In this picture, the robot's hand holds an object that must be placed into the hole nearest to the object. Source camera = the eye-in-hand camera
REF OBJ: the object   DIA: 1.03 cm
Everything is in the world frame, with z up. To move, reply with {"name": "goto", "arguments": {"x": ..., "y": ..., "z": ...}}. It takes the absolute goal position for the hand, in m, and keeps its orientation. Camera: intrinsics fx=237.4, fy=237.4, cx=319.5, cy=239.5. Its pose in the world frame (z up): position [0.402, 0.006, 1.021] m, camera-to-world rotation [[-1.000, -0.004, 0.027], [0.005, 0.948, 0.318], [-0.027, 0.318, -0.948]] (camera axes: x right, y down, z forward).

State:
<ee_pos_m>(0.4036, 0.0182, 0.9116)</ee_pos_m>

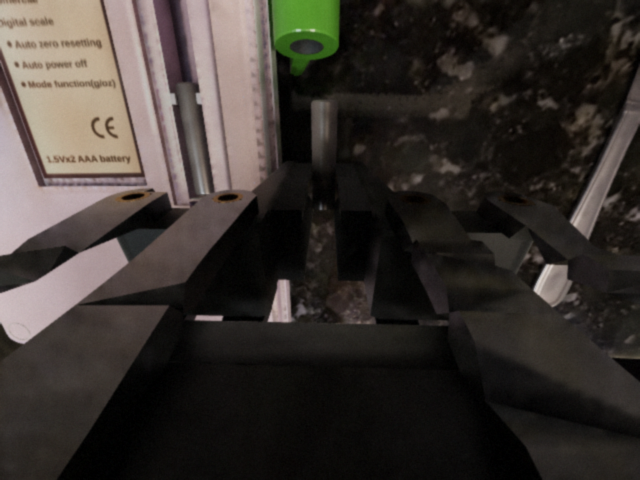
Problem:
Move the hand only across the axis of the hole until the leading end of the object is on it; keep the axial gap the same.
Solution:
{"name": "goto", "arguments": {"x": 0.4102, "y": 0.0182, "z": 0.9101}}
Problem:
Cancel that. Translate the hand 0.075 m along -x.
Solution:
{"name": "goto", "arguments": {"x": 0.3286, "y": 0.0182, "z": 0.9116}}
